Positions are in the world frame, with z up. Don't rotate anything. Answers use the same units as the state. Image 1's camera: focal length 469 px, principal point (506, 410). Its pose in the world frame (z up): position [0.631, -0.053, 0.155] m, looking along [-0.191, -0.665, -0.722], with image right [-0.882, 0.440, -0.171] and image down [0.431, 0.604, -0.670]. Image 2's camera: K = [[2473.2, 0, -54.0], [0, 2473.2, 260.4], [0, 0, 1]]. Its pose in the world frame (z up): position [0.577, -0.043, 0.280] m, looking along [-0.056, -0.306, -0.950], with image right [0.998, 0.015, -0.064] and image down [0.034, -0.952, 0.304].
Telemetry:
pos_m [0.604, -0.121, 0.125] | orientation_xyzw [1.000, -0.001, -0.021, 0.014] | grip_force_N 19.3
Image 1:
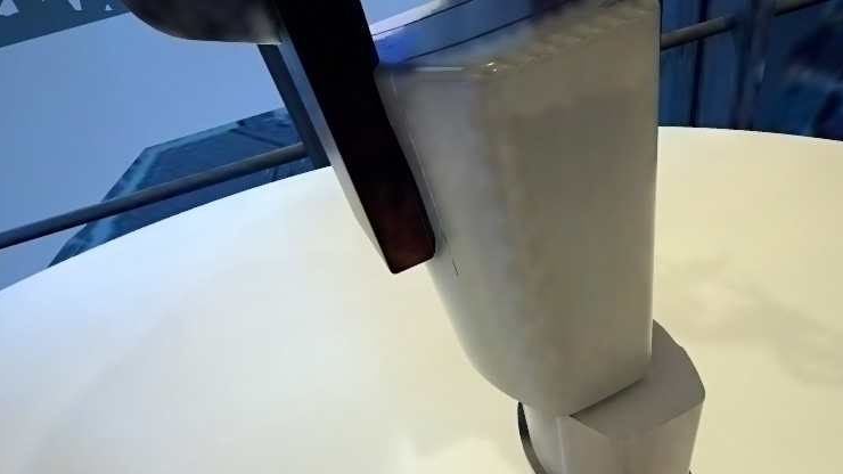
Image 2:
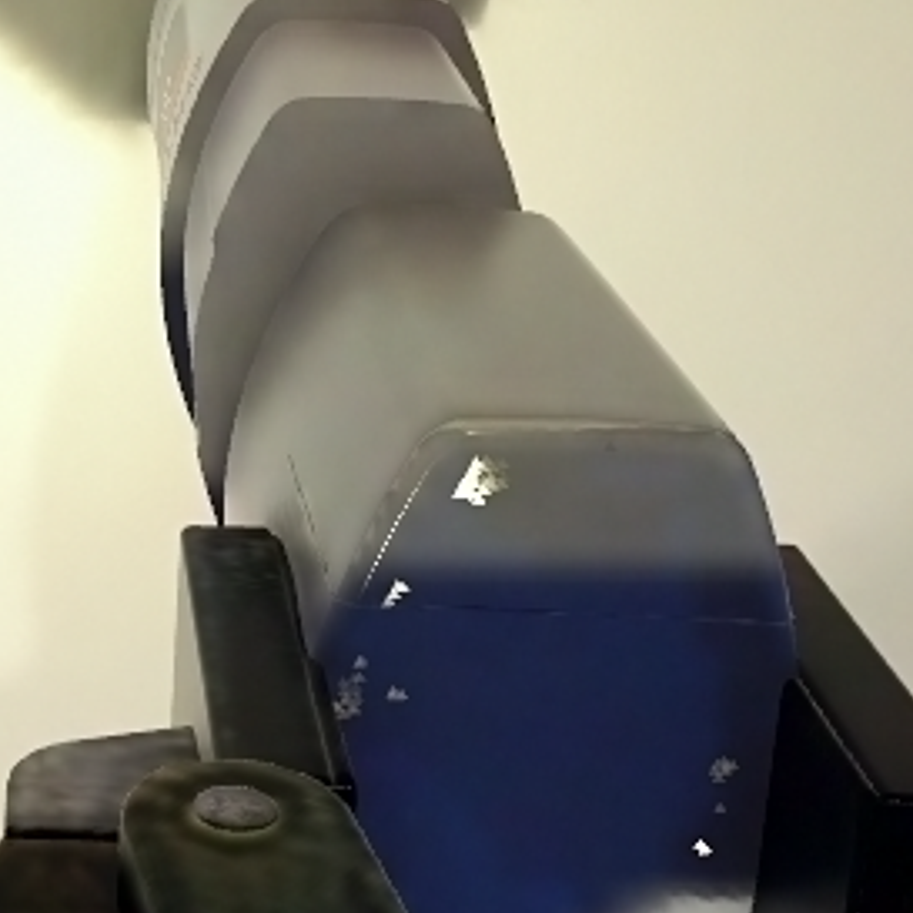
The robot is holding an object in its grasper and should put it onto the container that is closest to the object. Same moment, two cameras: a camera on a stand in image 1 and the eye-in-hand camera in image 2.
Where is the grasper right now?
[0.604, -0.121, 0.125]
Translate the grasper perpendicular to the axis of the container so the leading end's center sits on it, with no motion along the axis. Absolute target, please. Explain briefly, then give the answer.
Now at [0.604, -0.121, 0.125]
Move by [-0.005, 0.010, 0.000]
x: 0.604 - 0.005 = 0.599
y: -0.121 + 0.010 = -0.111
z: 0.125 + 0.000 = 0.125
Answer: [0.599, -0.111, 0.125]
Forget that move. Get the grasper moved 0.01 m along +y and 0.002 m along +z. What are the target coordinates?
[0.604, -0.111, 0.127]
